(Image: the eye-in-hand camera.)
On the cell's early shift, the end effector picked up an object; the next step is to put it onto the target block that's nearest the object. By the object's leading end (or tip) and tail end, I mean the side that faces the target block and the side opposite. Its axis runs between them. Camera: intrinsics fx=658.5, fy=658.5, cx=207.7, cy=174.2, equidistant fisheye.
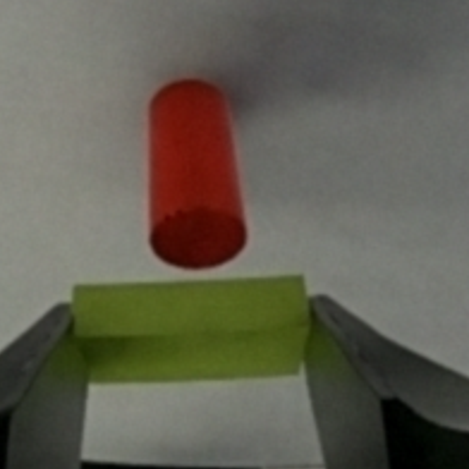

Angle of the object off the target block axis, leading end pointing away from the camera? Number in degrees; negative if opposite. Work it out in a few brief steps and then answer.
If it were straight, the object would be seen about 57° from end-on
It's seen about 61° from end-on
Its tail end leans 61 - 57 = 4° away from the camera, so its leading end points towards the camera
Answer: -4
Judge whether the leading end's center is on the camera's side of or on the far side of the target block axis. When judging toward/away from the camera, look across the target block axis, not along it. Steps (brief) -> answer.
Leading end at [190, 308], target block at [198, 241]
Gap along the axis ≈ 18.5 mm
Pushed straight on, it lands at [186, 246]
Its miss has a component of 4.5 px away from the camera
Scale that way ≈ 2.55 px/mm
Offset = 4.5 / 2.55 = 1.8 mm
Answer: Far side
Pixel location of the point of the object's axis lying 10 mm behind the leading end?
[191, 347]
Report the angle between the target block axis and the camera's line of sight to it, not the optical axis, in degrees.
51°
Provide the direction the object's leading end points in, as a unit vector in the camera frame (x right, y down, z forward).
[-0.05, -0.75, 0.66]
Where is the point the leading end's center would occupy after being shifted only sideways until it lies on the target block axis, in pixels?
[203, 303]
